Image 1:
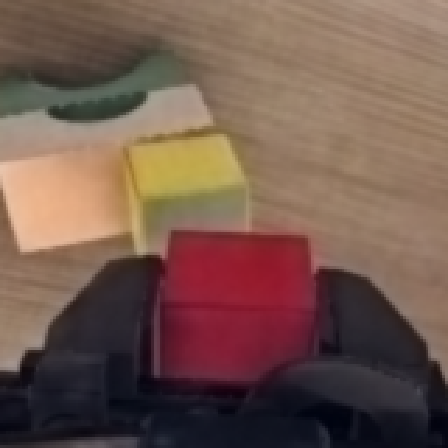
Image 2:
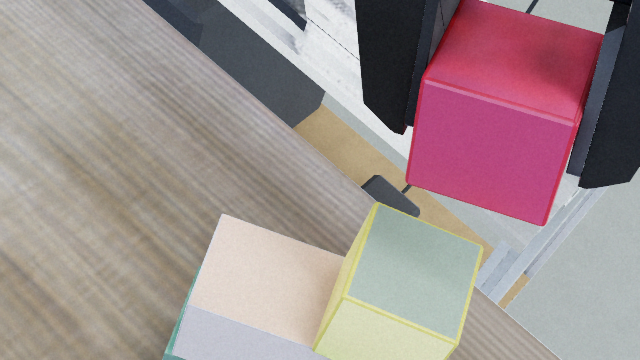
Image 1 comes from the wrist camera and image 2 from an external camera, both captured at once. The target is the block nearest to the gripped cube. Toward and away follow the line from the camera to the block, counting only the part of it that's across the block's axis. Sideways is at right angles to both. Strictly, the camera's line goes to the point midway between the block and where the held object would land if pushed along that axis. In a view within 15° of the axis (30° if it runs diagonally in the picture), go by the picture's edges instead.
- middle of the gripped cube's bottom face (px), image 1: (236,286)
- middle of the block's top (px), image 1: (197,240)
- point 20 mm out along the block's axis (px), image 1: (211,283)
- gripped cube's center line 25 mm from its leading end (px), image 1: (235,351)
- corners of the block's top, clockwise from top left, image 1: (136,198), (251,183), (252,279), (146,294)
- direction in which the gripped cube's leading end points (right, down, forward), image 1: [0.01, -0.57, 0.82]
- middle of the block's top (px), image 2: (416,269)
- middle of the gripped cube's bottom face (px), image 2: (490,161)
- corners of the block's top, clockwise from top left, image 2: (375,198), (486,244), (459,346), (340,296)
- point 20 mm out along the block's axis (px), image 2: (444,225)
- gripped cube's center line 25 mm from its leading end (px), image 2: (512,74)
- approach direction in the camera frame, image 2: [-0.24, 0.56, 0.79]
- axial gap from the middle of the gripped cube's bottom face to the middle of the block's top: 35 mm
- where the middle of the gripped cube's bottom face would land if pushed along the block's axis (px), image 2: (436,244)
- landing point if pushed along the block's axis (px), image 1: (206,208)
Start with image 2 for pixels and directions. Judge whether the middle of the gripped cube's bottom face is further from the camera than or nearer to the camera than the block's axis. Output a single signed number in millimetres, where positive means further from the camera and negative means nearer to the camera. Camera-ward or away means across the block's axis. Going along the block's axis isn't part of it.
10
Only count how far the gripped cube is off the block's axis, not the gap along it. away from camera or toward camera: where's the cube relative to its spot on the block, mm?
away from camera, 10 mm
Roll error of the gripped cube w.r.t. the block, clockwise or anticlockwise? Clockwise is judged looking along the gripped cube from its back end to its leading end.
clockwise
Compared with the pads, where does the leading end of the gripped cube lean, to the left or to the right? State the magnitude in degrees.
left, 0.1 degrees
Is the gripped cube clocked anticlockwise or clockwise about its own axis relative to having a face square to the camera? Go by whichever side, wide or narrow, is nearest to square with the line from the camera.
clockwise
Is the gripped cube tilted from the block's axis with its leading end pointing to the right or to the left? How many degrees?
right, 13.4 degrees
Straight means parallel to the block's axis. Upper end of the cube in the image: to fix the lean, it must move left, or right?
right
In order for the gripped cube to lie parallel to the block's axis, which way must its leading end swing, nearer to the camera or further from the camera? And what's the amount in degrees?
further, 0.8 degrees
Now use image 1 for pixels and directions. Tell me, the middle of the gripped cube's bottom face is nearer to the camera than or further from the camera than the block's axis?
nearer
